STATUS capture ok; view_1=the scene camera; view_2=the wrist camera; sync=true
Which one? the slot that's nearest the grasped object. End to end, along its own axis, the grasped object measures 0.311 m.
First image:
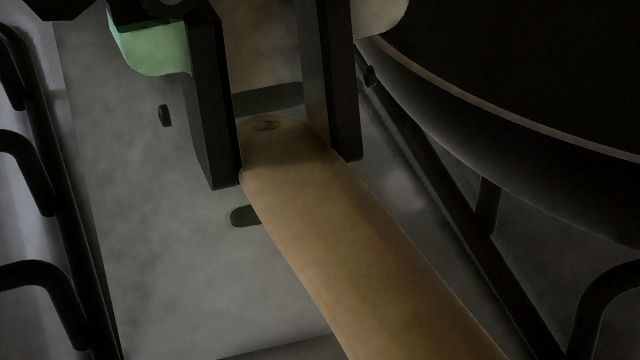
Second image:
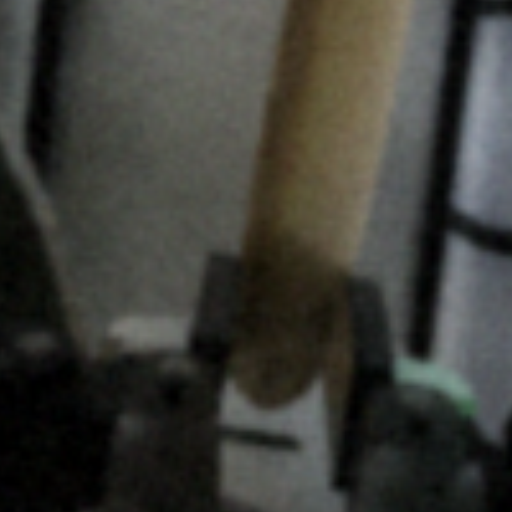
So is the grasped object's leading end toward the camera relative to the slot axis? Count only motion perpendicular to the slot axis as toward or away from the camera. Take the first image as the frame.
no
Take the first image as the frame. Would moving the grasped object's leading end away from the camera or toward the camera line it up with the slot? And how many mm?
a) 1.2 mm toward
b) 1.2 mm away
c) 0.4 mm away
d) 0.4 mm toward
a
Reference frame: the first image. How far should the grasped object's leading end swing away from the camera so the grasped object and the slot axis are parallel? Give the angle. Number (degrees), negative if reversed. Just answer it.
-20
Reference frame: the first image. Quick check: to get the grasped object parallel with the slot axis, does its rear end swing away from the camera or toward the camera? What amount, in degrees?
away, 20°
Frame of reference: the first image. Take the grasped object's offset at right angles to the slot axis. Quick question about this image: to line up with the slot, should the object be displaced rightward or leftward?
It should be displaced rightward.
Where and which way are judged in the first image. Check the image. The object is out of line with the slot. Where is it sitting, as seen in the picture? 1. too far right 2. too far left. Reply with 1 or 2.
2
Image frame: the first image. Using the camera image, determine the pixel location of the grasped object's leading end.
[259, 127]
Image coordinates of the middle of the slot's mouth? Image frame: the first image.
[263, 100]
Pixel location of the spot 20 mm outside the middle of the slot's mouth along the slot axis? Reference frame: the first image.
[284, 153]
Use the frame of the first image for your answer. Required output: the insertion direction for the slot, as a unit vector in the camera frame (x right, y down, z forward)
[-0.26, -0.61, 0.75]
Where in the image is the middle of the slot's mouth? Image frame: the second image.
[246, 436]
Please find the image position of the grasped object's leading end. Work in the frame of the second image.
[266, 400]
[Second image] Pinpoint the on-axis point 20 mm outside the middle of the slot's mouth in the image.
[265, 334]
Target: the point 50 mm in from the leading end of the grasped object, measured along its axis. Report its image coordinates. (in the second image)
[311, 172]
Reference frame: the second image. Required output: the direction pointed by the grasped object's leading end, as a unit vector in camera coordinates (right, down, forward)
[-0.17, 0.90, 0.41]
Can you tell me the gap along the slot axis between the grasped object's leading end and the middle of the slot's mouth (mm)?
6.9 mm
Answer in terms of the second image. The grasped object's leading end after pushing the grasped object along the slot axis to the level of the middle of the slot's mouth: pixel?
[259, 435]
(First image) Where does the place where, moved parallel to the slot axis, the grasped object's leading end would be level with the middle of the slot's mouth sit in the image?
[252, 109]
